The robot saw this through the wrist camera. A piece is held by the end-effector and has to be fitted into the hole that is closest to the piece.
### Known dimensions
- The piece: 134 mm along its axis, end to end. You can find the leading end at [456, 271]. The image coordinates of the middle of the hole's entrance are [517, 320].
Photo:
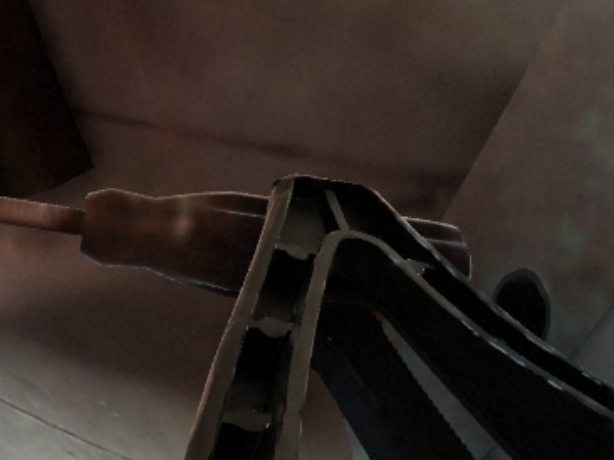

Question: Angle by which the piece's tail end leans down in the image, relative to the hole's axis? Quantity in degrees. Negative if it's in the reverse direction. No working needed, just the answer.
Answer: 1
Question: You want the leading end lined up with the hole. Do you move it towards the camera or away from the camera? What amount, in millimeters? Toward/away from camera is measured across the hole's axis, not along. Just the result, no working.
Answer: away, 2.2 mm
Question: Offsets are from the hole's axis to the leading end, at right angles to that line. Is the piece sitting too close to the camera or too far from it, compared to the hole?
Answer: Too close
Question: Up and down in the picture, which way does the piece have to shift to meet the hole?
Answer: Down
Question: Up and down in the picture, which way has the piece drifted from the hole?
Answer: Up
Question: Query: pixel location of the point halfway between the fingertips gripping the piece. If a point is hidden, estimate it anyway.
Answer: [306, 234]
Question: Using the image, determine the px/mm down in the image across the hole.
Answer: 6.0
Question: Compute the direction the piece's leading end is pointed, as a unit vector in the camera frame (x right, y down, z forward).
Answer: [0.86, 0.15, 0.48]
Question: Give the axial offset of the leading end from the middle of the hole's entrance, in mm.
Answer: 14.2 mm
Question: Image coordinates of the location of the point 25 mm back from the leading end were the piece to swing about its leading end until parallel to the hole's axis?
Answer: [301, 251]
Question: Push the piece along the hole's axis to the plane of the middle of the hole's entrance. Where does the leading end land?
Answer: [529, 280]
